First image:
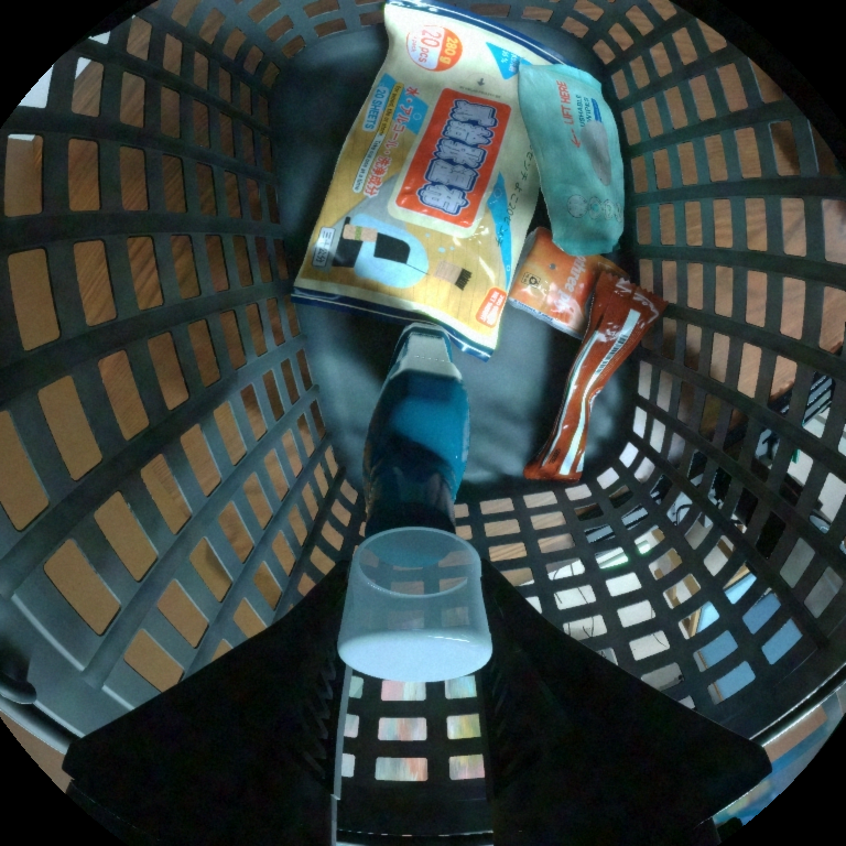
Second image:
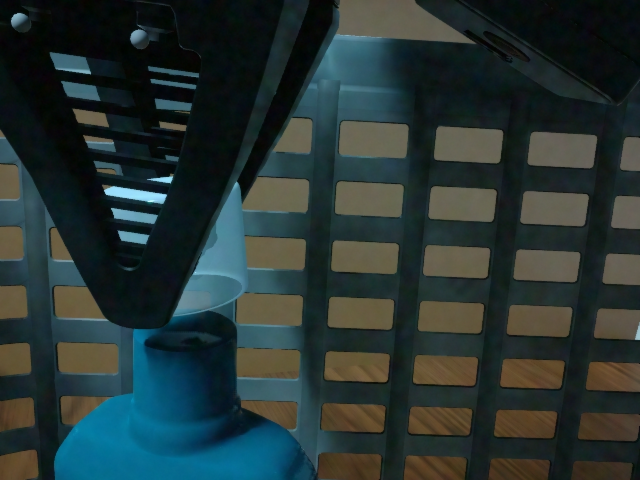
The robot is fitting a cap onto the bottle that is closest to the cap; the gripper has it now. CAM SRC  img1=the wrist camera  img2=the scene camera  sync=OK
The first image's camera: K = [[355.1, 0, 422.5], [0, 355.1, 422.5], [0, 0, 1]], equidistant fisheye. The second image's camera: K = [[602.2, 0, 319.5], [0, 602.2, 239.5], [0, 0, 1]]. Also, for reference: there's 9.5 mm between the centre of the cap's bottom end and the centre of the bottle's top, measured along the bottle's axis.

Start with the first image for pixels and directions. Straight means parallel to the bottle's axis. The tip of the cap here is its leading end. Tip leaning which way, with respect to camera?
Toward the camera.
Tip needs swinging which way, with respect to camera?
Away from the camera.
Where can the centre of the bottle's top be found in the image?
(410, 540)
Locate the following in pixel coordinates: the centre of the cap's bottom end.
(416, 566)
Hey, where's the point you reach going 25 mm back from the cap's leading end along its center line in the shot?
(414, 655)
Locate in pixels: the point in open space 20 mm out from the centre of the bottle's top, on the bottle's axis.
(407, 597)
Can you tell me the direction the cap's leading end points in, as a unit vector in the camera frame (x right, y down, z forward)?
[0.01, -0.53, 0.85]
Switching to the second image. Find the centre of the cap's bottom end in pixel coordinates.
(182, 293)
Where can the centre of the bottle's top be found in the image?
(185, 325)
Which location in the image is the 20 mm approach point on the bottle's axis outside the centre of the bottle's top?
(185, 250)
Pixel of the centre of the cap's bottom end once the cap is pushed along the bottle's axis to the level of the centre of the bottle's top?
(182, 328)
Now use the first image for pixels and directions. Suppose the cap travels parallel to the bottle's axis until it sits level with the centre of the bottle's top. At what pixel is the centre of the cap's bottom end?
(417, 541)
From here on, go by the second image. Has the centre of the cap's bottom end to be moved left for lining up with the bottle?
no
